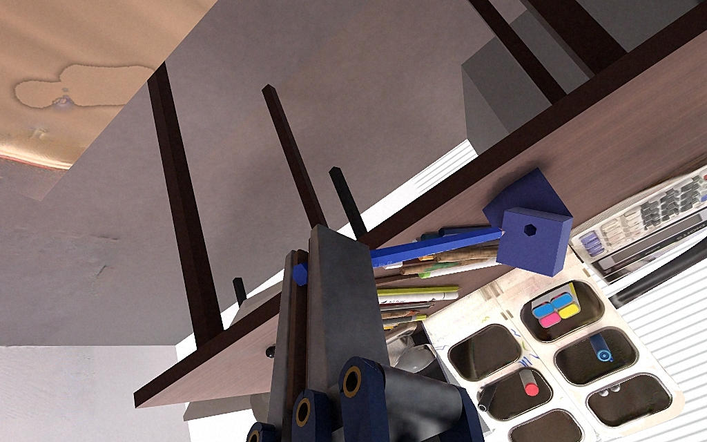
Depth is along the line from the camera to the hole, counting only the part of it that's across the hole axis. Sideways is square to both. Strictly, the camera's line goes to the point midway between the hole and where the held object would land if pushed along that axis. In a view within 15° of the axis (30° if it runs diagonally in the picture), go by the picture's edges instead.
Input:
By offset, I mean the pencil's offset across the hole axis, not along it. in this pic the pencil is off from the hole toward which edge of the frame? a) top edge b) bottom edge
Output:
a
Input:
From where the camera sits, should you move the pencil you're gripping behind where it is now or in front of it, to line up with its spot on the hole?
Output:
In front
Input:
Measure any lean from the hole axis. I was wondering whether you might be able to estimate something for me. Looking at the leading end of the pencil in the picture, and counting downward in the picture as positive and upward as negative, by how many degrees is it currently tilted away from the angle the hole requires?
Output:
+3.3°
